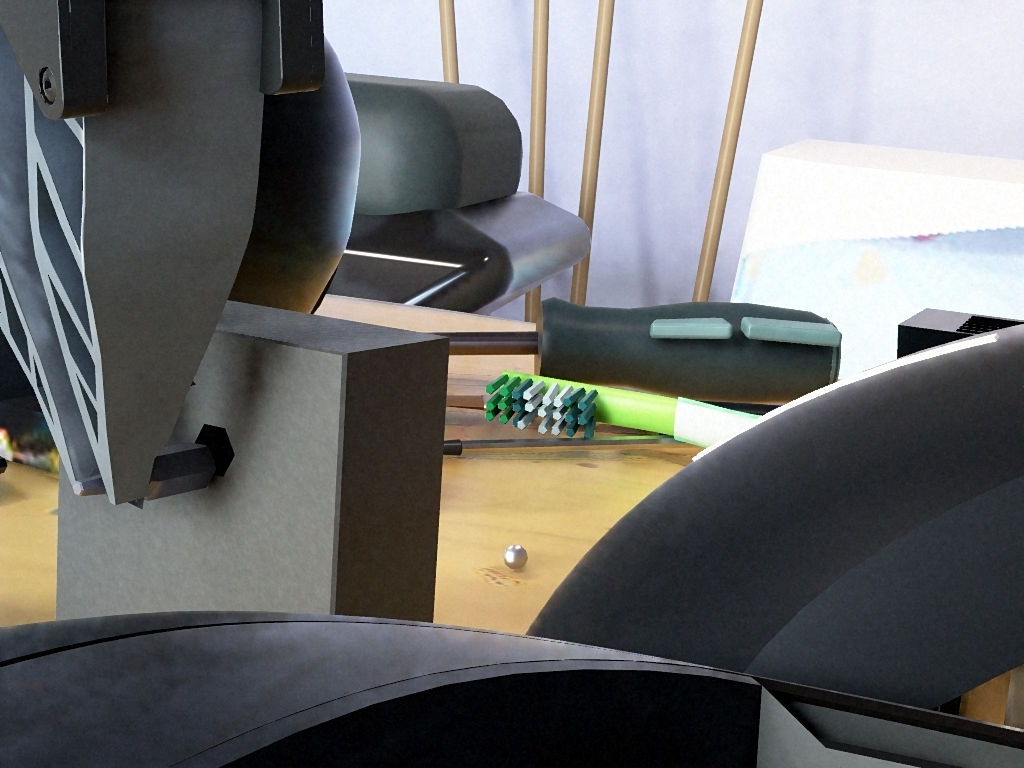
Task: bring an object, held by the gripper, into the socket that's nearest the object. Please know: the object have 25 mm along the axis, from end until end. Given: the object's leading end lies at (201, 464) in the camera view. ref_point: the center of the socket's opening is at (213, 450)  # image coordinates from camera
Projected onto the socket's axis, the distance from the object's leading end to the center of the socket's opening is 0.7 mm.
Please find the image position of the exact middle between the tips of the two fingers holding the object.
(153, 492)
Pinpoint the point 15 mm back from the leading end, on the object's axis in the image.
(129, 479)
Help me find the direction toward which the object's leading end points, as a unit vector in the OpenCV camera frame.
[0.52, -0.10, 0.85]
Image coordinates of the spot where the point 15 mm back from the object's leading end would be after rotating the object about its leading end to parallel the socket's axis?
(127, 479)
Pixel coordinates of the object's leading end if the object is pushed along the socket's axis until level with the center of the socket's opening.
(204, 463)
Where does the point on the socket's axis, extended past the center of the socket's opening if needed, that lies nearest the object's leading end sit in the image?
(210, 450)
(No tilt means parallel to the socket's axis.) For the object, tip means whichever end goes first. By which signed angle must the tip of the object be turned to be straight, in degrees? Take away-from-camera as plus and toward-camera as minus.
-2°
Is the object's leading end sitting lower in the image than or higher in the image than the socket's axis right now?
Lower
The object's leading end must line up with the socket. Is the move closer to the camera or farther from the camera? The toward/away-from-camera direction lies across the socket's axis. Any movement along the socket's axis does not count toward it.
Closer
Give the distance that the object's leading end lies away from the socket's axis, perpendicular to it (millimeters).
2.9
